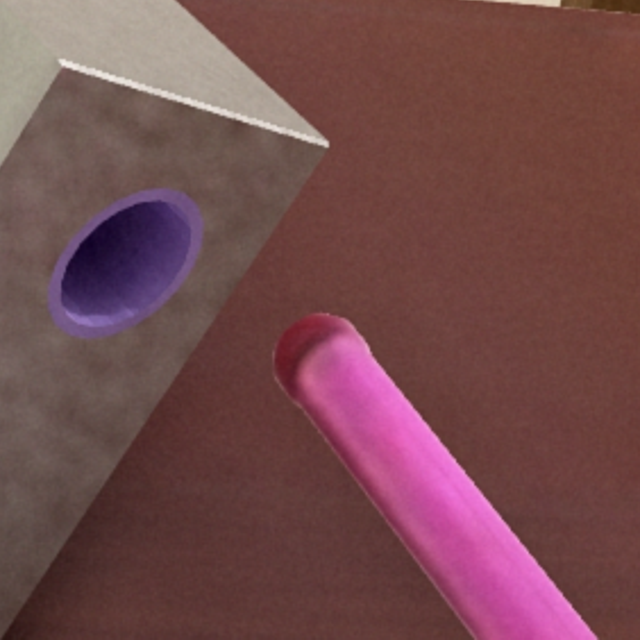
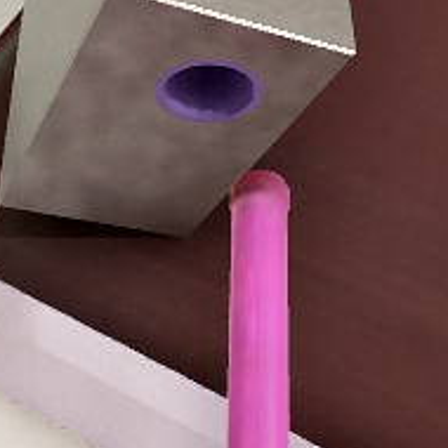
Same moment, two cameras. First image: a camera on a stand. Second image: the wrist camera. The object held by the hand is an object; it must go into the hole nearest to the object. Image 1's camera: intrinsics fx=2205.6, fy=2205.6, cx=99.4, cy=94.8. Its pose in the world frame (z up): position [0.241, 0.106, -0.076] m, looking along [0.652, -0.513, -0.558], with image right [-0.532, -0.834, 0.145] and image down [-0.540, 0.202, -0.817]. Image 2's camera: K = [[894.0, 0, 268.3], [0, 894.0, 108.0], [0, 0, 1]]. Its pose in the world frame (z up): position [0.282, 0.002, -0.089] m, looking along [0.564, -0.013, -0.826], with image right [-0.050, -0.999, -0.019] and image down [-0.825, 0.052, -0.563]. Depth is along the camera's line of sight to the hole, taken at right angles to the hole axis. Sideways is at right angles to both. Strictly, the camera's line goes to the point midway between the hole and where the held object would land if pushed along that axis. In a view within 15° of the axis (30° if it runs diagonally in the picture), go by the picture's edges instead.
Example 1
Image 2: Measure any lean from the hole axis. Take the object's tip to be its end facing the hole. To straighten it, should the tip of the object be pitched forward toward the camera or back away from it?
The tip should be pitched back away from the camera.
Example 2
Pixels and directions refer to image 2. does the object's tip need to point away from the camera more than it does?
yes
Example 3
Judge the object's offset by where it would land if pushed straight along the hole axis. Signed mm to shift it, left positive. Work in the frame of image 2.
6.7 mm
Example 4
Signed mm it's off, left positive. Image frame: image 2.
-6.7 mm
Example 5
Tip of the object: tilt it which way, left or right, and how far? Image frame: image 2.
3.0° to the left
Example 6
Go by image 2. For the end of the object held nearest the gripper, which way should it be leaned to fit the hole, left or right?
right
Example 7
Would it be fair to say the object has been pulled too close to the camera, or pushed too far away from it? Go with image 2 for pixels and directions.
pulled
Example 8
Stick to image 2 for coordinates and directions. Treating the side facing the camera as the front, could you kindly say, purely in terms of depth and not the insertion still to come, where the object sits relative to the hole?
In front of it
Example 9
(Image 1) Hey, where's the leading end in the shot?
(303, 339)
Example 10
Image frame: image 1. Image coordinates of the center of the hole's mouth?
(126, 264)
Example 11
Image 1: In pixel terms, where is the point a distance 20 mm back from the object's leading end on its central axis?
(440, 516)
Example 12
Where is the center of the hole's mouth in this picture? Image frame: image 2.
(208, 92)
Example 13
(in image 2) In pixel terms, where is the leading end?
(259, 179)
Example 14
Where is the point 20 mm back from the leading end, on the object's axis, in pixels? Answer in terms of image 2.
(258, 328)
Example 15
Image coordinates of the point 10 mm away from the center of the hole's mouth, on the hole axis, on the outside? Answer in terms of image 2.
(209, 151)
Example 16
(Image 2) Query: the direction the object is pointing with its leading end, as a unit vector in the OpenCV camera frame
[0.00, -0.87, 0.49]
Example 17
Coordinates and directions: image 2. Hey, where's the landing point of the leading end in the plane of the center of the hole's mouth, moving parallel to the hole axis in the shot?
(254, 81)
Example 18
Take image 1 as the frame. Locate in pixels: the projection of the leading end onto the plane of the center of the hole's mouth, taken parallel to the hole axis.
(194, 226)
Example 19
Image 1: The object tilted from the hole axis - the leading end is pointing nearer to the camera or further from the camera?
nearer
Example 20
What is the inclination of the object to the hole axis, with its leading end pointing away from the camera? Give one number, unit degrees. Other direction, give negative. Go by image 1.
-1.6
